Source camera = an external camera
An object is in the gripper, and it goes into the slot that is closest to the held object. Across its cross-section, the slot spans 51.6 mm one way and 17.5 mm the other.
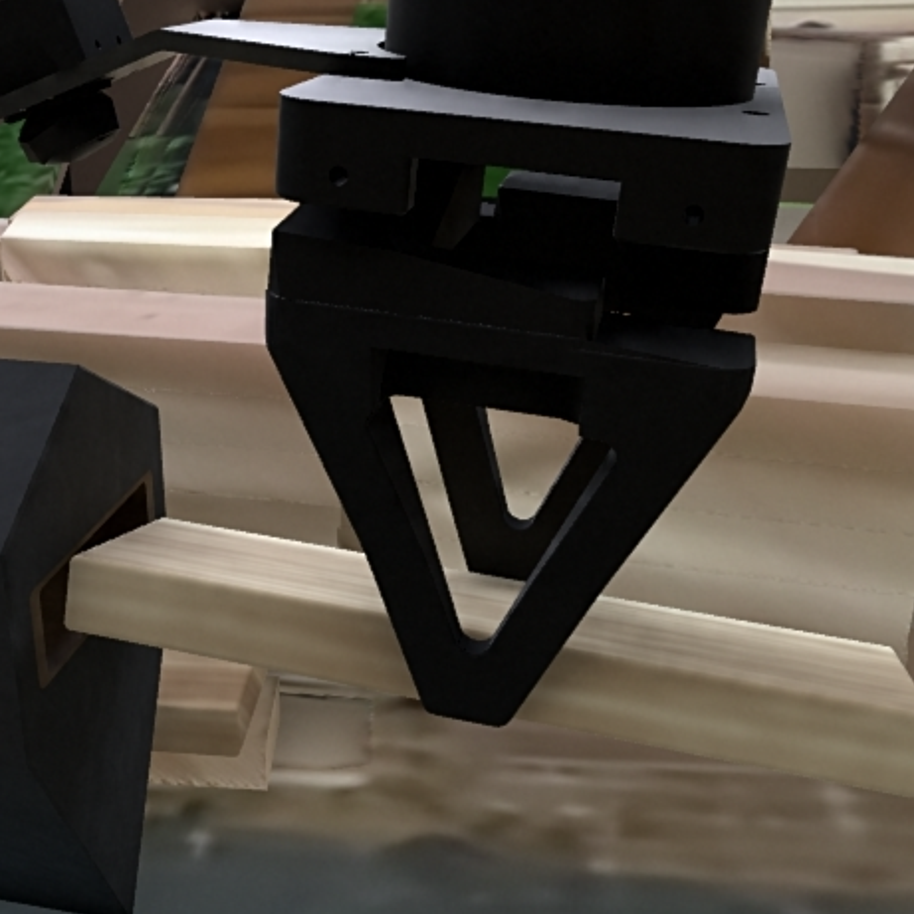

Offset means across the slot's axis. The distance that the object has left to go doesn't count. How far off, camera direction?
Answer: 3 mm too far from the camera.
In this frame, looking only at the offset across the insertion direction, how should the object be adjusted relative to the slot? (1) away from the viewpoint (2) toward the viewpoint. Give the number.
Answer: 2
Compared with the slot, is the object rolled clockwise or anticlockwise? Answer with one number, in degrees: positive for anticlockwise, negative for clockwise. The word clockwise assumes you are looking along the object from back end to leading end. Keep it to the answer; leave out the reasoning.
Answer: -15.5
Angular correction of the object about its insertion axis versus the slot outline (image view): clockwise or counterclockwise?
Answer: counterclockwise
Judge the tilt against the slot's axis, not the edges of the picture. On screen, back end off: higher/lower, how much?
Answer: Lower, 3.9°
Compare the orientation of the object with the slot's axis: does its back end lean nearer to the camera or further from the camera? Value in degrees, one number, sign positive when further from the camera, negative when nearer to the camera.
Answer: 1.8
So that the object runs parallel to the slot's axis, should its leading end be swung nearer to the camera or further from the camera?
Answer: further
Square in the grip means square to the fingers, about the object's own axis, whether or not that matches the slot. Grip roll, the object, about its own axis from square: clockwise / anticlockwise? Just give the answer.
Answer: clockwise
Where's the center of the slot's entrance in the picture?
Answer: x=100, y=571
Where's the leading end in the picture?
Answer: x=114, y=568
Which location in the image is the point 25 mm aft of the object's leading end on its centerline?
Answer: x=235, y=591
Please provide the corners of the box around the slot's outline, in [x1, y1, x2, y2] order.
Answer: [38, 479, 150, 676]
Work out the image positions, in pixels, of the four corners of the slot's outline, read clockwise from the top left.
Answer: x=145, y=479, x=150, y=555, x=48, y=676, x=38, y=591
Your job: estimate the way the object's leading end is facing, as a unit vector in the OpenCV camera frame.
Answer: [-0.96, -0.17, 0.22]
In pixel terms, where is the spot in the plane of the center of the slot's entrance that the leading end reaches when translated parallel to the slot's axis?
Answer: x=105, y=567
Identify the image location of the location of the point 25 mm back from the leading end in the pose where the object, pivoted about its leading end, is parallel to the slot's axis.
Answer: x=235, y=582
